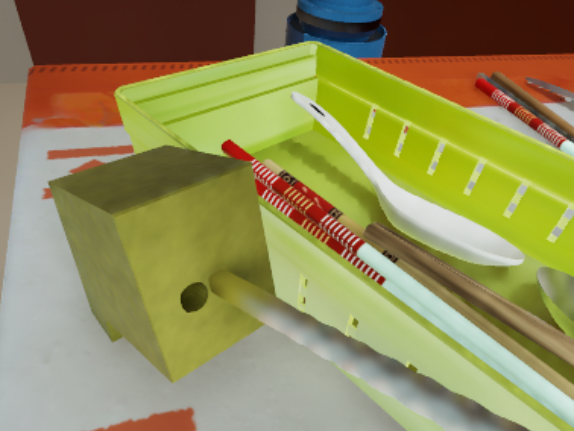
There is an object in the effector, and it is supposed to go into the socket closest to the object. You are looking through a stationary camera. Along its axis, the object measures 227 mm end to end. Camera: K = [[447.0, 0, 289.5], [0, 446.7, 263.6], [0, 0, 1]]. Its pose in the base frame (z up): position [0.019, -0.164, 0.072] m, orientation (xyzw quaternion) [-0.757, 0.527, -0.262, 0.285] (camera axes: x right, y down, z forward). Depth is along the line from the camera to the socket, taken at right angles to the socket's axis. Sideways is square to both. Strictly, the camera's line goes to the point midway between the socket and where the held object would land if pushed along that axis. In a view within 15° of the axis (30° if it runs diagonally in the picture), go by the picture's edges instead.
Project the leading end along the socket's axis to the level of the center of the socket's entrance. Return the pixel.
(213, 278)
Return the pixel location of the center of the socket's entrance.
(194, 297)
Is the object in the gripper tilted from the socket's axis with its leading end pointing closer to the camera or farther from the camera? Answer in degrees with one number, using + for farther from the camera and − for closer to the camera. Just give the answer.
0
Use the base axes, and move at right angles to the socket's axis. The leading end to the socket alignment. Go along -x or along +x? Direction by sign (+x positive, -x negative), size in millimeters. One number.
-5.7
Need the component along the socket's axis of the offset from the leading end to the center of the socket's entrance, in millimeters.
1.4
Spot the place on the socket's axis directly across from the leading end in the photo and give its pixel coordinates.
(197, 299)
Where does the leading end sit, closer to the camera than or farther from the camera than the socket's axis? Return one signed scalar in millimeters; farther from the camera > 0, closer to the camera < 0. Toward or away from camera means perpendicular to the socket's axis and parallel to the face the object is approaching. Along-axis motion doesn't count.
2.0
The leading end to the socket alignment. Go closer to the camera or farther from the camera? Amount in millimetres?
2.0 mm closer
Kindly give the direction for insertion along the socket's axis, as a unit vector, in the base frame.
[0.46, 0.82, -0.35]
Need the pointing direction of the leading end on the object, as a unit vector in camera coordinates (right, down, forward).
[-0.67, -0.29, 0.69]
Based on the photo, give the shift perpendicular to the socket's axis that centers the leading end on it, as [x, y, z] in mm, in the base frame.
[-5.7, 2.4, -1.9]
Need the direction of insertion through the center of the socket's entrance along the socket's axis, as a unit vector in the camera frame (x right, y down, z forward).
[-0.67, -0.28, 0.69]
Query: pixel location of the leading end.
(216, 280)
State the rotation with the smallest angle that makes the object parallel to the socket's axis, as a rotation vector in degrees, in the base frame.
[0, 0, 0]
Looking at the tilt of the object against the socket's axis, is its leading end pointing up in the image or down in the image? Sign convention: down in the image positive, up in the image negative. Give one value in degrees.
0
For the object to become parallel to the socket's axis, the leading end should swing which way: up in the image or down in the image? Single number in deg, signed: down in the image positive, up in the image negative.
0
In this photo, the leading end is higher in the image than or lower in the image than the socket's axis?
Higher
